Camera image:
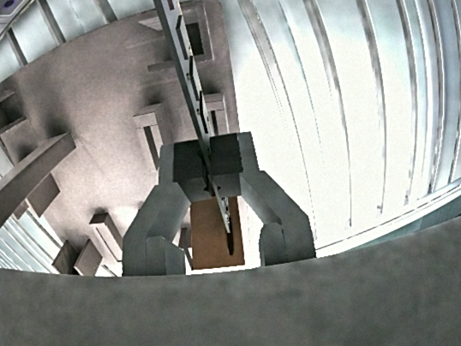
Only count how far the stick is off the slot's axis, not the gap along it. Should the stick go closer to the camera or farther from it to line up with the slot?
Closer

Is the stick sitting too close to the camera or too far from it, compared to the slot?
Too far

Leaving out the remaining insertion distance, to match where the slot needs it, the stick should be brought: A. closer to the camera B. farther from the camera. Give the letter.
A

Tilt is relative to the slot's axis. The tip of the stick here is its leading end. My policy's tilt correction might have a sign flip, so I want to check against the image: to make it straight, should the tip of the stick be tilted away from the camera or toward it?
The tip should be tilted away from the camera.

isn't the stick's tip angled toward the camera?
yes

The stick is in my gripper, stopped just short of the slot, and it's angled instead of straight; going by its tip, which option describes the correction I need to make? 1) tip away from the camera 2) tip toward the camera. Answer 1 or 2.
1
